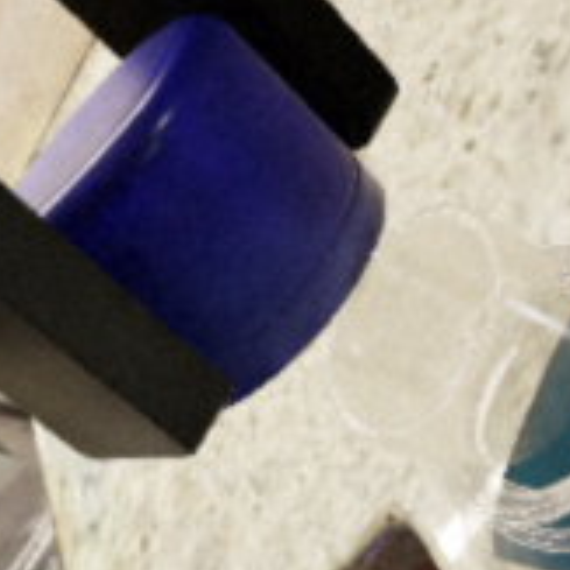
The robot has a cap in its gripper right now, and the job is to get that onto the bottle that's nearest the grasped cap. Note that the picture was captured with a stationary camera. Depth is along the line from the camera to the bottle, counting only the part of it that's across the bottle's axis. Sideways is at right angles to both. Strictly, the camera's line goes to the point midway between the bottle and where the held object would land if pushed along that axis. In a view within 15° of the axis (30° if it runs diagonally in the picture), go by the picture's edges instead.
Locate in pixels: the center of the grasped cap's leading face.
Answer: (267, 294)

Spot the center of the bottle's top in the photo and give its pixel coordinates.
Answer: (408, 322)

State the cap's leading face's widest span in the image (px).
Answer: 315 px

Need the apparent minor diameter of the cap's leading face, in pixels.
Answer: 118 px

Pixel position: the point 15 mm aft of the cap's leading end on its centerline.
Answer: (155, 192)

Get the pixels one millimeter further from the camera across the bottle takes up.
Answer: 6.2

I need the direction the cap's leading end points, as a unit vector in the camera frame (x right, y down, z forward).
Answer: [0.68, 0.56, 0.47]

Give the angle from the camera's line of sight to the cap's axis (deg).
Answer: 68°

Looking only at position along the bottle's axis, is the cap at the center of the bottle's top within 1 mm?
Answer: no

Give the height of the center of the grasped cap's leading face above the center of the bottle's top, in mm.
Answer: 13 mm

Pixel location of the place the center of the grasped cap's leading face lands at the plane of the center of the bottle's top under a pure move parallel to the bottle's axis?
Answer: (361, 336)

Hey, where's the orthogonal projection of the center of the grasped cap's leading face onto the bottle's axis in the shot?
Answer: (311, 277)

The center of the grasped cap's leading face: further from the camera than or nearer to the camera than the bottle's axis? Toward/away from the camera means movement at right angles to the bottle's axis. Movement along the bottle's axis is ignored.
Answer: further

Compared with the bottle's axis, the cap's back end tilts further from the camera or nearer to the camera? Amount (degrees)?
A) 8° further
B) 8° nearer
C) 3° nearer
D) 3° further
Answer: A

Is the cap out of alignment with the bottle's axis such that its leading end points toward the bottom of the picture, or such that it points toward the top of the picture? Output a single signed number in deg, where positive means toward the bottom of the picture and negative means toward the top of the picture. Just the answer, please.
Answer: 17

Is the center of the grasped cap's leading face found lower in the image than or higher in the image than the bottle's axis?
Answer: lower

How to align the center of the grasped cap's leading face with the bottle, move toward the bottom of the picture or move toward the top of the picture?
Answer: up
